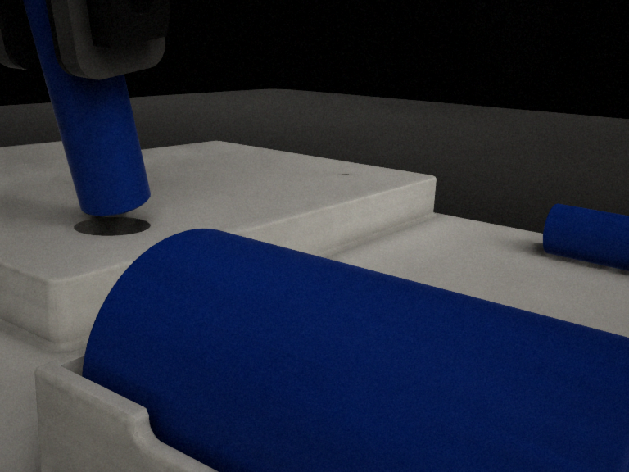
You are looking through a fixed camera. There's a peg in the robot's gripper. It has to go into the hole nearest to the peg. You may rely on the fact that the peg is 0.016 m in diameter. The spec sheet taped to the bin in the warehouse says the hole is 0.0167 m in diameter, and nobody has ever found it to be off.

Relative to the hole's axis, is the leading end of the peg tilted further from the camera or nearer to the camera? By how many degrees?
further, 10°

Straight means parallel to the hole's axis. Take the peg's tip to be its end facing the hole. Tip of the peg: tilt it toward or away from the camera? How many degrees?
Toward, 10°

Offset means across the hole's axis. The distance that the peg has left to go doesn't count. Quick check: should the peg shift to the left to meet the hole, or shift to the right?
It should shift to the left.

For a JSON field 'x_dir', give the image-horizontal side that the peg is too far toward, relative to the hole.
right

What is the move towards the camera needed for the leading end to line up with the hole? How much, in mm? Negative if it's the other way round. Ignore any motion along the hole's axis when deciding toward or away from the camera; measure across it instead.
1.2

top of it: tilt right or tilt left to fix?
right
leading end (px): [116, 201]
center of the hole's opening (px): [112, 225]
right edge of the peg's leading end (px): [151, 195]
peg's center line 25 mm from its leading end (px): [90, 96]
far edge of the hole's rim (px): [112, 216]
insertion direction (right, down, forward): [-0.04, 0.96, 0.27]
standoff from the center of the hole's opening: 5.3 mm
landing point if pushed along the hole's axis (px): [117, 224]
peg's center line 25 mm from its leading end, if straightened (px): [112, 91]
